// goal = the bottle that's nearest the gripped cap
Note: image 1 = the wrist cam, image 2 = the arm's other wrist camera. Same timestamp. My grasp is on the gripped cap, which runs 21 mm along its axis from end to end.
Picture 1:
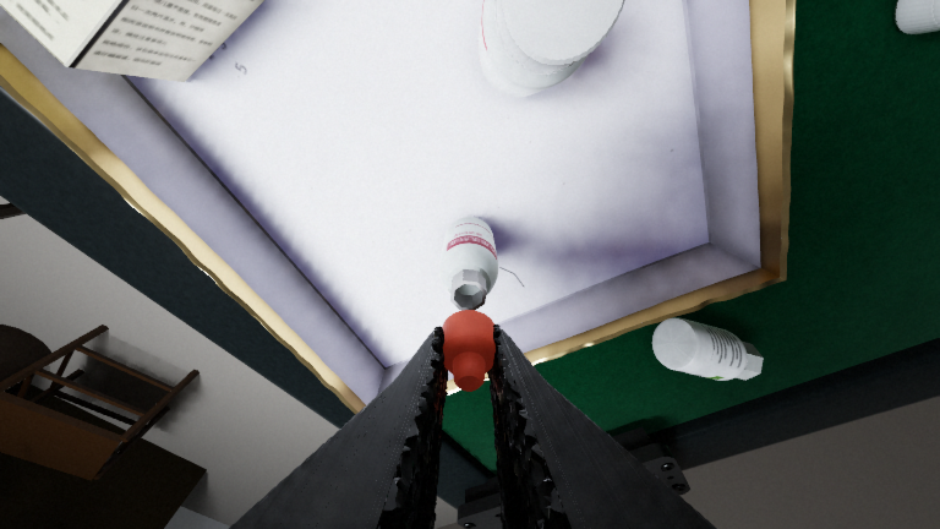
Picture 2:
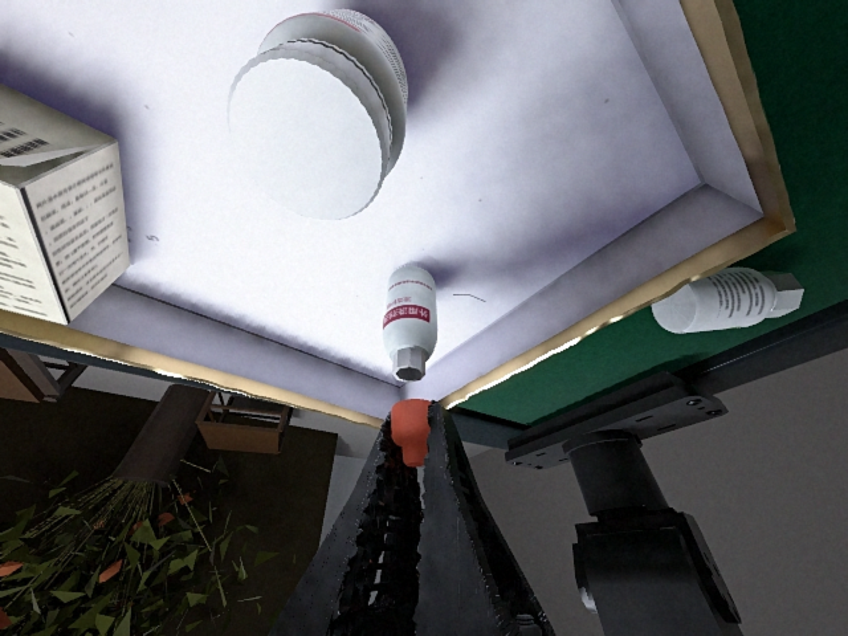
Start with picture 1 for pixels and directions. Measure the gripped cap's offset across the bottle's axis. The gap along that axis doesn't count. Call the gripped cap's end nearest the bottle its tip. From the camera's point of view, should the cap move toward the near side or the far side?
Toward the near side.
